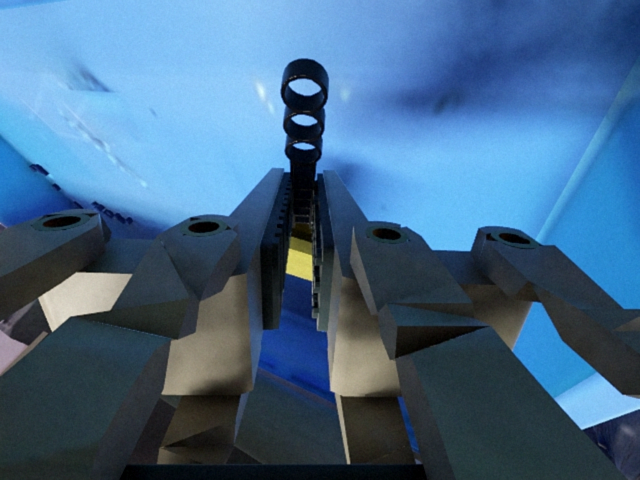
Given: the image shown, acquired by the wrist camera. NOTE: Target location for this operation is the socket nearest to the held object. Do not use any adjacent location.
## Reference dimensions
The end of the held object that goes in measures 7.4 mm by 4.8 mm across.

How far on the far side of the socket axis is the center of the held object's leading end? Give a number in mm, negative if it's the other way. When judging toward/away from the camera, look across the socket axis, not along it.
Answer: +0.5
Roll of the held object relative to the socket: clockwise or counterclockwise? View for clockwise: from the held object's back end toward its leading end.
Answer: counterclockwise
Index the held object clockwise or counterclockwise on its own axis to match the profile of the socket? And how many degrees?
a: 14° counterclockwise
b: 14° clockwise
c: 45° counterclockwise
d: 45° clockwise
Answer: b
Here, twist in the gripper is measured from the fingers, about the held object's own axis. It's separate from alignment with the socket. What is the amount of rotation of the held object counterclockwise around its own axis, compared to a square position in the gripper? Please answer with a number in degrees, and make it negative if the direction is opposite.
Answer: -2
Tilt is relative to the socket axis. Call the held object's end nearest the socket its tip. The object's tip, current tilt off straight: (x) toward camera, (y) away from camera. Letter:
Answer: x
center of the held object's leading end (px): (302, 222)
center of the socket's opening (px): (301, 227)
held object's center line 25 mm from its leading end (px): (303, 189)
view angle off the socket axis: 22°
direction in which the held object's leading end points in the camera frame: [-0.06, 0.38, 0.92]
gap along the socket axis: 3.6 mm
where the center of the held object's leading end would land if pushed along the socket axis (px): (302, 226)
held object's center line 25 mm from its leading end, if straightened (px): (303, 192)
